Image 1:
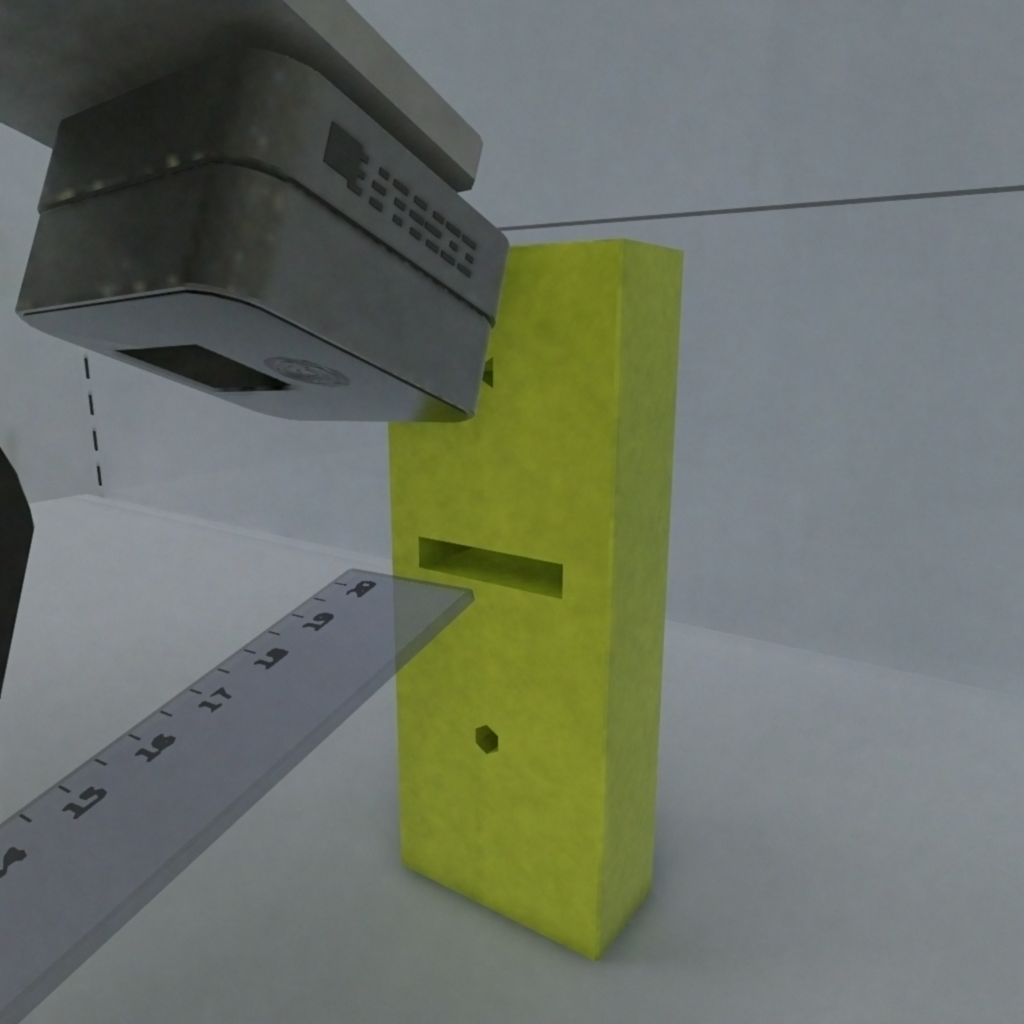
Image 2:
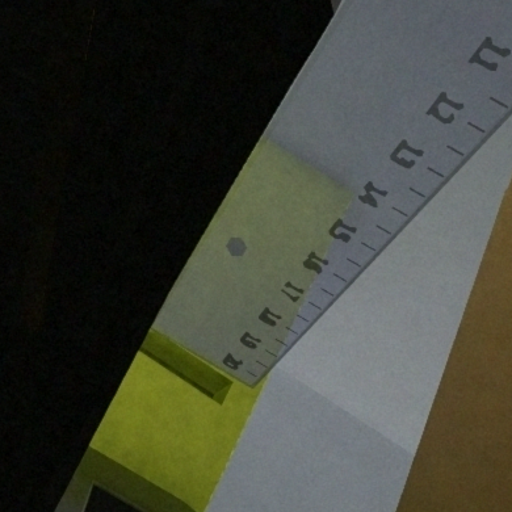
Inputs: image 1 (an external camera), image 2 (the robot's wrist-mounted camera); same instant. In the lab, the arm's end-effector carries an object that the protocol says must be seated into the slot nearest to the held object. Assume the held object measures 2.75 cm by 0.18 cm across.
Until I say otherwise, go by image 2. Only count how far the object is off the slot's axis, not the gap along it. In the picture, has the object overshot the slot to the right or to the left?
It has overshot to the right.
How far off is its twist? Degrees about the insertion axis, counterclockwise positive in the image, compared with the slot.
+2.9
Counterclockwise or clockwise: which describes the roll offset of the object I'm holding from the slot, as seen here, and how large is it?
Counterclockwise, 2.9°.
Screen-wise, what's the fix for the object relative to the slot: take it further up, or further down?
Take it further up on the screen.
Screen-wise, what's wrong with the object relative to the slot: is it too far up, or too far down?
It's too far down on the screen.
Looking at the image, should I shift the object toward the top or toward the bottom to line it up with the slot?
Shift it toward the top of the image.
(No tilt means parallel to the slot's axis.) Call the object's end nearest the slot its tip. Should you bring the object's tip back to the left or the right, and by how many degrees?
The right, 7.2°
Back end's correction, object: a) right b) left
b
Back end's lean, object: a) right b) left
a
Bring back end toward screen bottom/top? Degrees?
Toward screen bottom, 14.3°
